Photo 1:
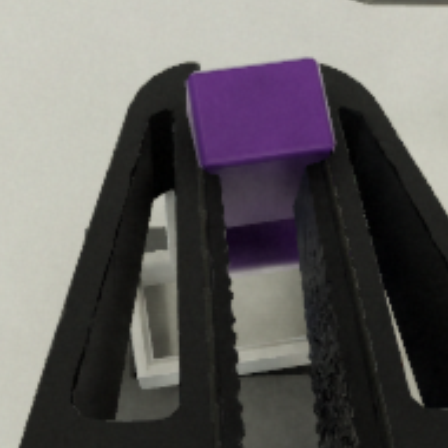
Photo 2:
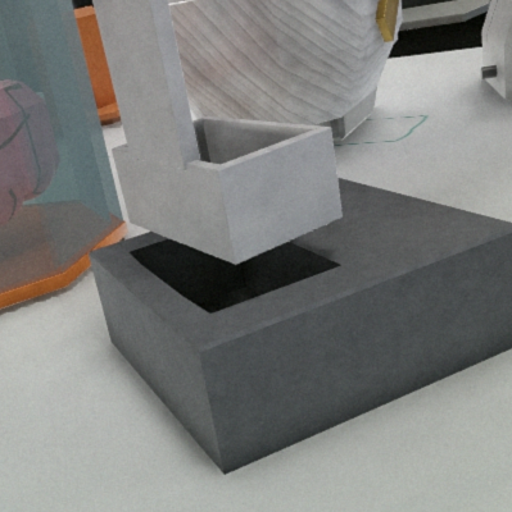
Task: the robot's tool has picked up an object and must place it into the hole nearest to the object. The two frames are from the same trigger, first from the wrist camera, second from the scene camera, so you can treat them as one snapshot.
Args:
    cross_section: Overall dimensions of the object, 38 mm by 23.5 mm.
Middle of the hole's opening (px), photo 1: (228, 314)
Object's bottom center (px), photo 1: (228, 318)
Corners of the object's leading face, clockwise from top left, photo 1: (125, 276), (312, 248), (333, 360), (141, 389)
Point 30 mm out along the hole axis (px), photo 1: (234, 282)
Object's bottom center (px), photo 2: (227, 220)
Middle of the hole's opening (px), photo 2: (222, 258)
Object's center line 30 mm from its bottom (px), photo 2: (195, 59)
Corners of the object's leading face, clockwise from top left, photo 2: (129, 223), (221, 188), (343, 217), (235, 265)
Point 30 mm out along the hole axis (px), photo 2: (193, 102)
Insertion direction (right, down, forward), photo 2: [0.21, 0.91, 0.37]
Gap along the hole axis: 7.0 mm
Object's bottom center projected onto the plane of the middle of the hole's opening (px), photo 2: (233, 255)
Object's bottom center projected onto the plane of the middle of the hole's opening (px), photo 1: (227, 324)
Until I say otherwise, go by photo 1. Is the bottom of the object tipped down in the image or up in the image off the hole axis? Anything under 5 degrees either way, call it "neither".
neither
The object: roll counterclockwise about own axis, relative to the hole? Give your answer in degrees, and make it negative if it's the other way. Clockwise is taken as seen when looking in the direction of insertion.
+7.4
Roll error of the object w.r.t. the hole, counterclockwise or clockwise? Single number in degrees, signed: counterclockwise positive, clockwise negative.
+7.4
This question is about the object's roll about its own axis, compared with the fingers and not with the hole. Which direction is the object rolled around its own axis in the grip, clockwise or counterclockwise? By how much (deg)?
Counterclockwise, 6.8 degrees
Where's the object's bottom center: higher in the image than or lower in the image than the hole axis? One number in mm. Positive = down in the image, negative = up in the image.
+2.2
